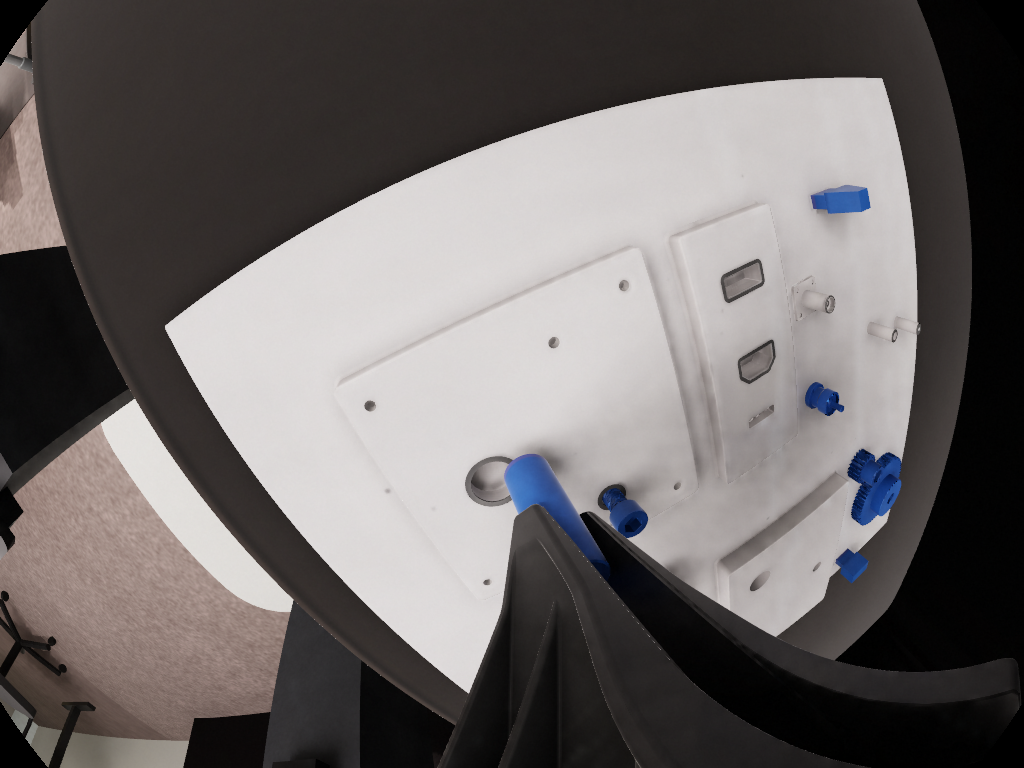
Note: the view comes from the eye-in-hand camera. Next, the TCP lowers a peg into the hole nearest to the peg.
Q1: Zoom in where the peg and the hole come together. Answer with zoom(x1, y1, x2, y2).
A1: zoom(440, 400, 600, 560)
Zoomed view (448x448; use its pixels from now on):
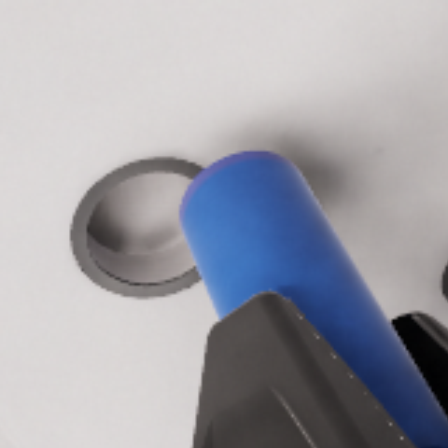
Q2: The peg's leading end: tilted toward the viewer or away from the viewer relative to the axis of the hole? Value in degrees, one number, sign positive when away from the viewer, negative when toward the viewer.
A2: -4.8
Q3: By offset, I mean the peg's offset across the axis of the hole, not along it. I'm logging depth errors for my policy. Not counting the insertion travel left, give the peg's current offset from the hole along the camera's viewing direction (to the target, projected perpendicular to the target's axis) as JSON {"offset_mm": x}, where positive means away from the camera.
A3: {"offset_mm": -3.7}
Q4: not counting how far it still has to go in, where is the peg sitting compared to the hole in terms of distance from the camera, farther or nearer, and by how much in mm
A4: nearer, 3.7 mm
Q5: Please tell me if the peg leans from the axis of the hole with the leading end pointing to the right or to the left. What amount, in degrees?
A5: Left, 0.9°
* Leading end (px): [242, 203]
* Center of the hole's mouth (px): [153, 230]
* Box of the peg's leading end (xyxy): [178, 148, 304, 256]
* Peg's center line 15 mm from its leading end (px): [280, 280]
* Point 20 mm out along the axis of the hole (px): [185, 324]
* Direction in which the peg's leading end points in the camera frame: [-0.25, -0.39, 0.88]
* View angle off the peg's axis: 39.4°
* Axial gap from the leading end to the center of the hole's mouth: 7.1 mm
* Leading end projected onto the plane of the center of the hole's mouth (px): [228, 174]
